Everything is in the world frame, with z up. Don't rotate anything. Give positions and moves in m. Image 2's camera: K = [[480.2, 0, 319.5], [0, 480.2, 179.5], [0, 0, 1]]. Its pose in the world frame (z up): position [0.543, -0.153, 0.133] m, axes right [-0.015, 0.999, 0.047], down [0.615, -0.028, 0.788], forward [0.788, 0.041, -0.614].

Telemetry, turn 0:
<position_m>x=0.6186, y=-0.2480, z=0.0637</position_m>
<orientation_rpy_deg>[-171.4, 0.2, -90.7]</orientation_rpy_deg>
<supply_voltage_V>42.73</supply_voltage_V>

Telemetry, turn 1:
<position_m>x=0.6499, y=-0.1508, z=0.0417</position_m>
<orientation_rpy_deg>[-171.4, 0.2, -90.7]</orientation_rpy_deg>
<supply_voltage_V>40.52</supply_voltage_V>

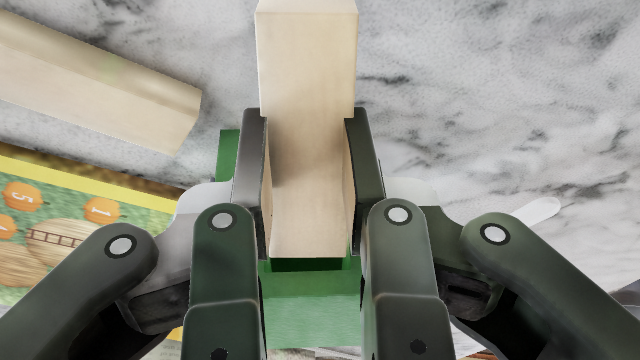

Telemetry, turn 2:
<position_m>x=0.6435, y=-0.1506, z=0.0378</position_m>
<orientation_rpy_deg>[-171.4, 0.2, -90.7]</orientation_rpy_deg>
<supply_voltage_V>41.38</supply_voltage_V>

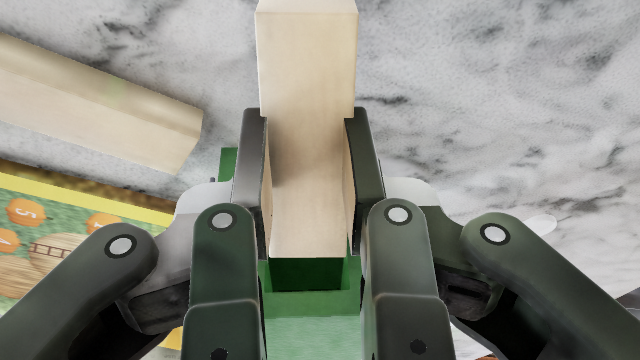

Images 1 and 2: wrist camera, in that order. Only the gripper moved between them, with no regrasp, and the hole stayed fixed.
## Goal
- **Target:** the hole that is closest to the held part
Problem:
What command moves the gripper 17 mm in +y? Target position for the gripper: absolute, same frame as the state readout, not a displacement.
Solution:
x=0.6435, y=-0.1336, z=0.0378

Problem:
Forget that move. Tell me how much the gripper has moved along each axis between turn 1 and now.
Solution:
x=-0.0064, y=0.0002, z=-0.0039
